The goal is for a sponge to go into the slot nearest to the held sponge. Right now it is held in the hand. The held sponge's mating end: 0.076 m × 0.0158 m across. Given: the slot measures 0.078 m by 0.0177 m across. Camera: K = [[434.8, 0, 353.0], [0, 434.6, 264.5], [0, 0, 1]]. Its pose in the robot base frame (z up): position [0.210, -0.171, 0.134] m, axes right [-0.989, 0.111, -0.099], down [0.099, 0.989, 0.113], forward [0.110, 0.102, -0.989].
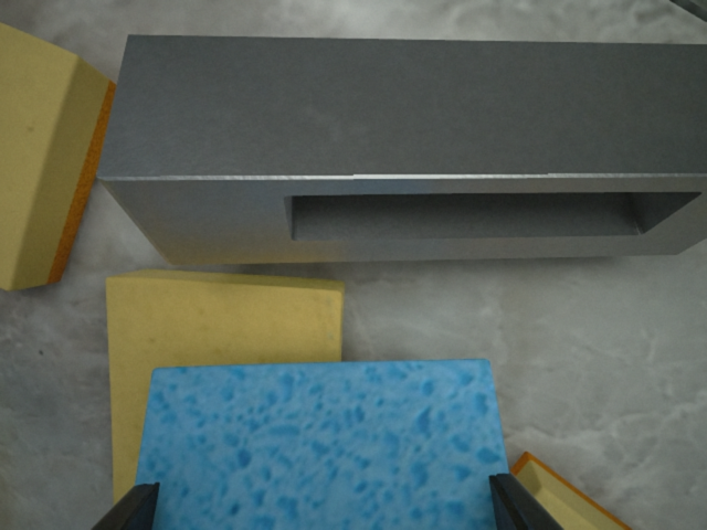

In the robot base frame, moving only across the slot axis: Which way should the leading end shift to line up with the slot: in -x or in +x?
-x
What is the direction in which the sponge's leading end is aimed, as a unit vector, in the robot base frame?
[-0.01, -0.87, -0.50]
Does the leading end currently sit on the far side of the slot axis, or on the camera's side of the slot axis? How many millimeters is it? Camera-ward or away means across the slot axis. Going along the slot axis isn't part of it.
far side, 26 mm
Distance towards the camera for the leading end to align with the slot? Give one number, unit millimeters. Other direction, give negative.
+26
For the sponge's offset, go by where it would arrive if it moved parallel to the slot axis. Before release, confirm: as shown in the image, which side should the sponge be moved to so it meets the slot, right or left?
Right
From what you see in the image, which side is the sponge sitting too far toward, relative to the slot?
The left
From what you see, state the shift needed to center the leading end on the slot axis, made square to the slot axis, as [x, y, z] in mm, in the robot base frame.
[-37.9, -12.5, 22.0]
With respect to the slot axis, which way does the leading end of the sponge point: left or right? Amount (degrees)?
0°
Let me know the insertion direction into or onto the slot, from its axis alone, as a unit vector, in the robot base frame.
[0.00, -0.87, -0.49]
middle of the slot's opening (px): (485, 217)
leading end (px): (325, 364)
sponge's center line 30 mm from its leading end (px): (326, 505)
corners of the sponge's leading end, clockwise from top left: (152, 362), (488, 352), (468, 365), (174, 374)
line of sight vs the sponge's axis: 79°
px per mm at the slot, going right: 5.2
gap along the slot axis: 21 mm
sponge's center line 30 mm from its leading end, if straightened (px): (328, 505)
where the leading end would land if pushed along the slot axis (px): (323, 281)
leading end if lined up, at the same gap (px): (505, 322)
